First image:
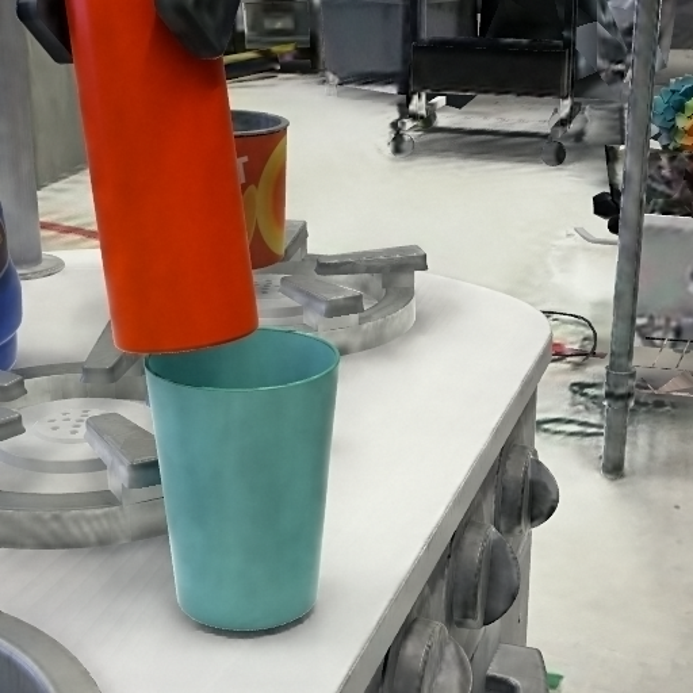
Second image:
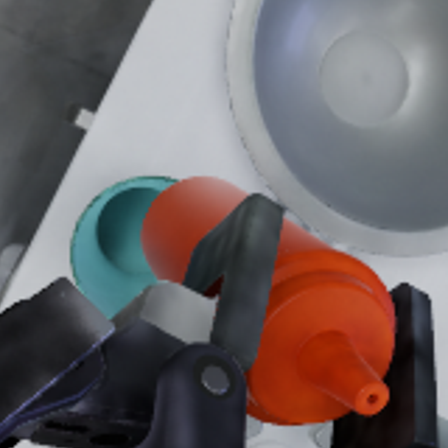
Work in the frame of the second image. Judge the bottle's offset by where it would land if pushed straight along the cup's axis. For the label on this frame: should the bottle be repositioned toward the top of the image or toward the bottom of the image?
Bottom
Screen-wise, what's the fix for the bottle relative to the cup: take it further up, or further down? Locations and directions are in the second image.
Take it further down on the screen.
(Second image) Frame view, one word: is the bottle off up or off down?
up
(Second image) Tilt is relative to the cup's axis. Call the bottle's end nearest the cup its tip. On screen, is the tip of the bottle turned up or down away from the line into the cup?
up
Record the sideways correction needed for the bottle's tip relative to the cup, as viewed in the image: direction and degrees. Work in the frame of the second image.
Right, 6°
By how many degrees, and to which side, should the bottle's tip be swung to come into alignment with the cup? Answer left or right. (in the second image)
6 degrees, right
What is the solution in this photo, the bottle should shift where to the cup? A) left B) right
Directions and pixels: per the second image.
A
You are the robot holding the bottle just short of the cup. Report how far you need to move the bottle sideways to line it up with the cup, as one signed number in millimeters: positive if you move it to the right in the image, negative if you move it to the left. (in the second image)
-13.5 mm
